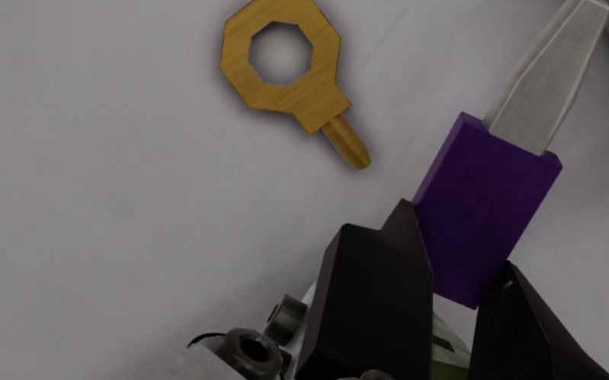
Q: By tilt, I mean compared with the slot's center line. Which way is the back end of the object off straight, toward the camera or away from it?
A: Toward the camera, by 15.2°.
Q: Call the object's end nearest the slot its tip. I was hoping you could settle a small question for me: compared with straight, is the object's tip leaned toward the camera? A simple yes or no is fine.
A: No
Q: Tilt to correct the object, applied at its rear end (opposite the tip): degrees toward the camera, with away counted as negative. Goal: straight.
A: -15.2°
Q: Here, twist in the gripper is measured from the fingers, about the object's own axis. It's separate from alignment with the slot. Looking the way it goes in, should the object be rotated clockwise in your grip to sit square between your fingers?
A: Yes
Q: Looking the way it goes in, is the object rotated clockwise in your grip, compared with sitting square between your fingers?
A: No
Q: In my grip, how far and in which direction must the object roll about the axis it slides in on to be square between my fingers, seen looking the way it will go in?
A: 5.6° clockwise
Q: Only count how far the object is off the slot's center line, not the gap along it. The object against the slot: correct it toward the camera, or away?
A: away
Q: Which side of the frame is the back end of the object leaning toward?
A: Right
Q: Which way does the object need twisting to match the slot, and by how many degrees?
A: Clockwise, 2.9°
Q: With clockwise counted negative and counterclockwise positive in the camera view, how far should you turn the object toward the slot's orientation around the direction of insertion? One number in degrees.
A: -2.9°
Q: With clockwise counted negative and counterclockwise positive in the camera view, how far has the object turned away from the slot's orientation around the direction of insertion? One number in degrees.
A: +2.9°
